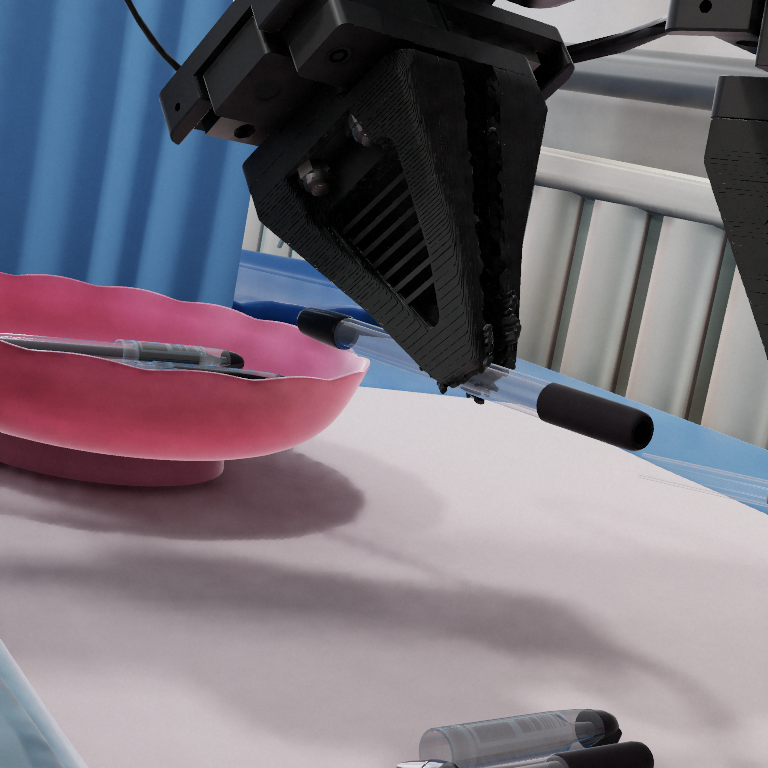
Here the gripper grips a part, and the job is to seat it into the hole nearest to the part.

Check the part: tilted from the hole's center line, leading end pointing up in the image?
no
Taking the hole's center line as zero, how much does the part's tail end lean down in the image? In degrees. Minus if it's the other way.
-9
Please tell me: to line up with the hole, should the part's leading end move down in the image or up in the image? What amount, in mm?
up, 6.7 mm
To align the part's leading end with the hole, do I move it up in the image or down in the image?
up
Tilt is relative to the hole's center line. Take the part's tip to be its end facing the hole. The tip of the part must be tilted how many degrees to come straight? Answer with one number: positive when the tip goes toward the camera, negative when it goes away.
-6°
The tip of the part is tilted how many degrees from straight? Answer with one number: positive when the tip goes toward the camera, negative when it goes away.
+6°
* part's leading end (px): (641, 465)
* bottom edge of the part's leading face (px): (638, 477)
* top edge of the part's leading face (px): (644, 453)
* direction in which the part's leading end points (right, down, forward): [-0.76, -0.16, 0.63]
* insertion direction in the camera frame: [-0.64, -0.28, 0.71]
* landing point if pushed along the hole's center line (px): (633, 461)
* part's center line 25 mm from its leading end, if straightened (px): (733, 503)
